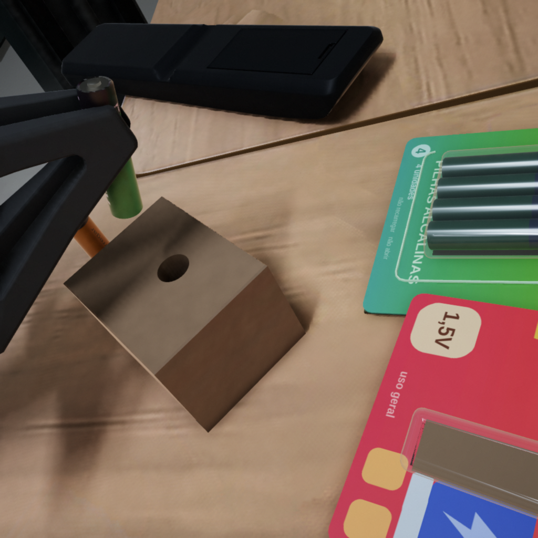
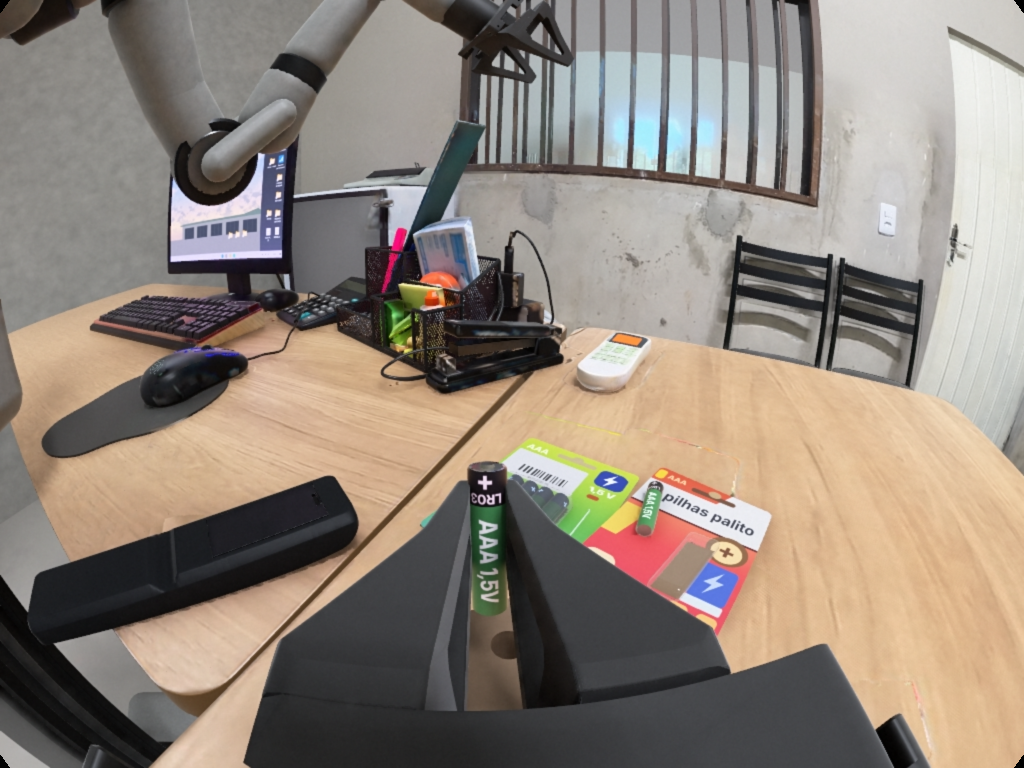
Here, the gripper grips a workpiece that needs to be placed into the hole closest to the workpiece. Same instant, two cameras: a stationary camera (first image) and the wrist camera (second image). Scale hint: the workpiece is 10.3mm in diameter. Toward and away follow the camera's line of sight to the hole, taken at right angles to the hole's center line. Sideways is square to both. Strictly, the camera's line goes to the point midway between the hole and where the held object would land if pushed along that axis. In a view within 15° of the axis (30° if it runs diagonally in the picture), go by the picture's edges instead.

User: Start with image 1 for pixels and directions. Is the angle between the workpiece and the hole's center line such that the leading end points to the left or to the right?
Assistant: left
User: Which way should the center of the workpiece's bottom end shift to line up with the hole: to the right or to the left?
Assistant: right
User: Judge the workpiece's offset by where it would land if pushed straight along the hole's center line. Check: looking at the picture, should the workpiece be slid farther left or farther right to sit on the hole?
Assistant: Farther right
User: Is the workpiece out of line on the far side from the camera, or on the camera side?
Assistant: On the far side from the camera, 6.5 mm.
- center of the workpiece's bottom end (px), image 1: (127, 209)
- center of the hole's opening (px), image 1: (173, 268)
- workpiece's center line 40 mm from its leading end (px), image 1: (97, 95)
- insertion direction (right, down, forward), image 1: [0.35, 0.61, 0.71]
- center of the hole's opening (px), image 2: (508, 644)
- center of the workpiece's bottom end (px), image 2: (489, 606)
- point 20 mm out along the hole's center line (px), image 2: (510, 611)
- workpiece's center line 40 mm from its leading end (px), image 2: (487, 479)
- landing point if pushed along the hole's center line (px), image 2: (489, 650)
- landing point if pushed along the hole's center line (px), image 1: (163, 259)
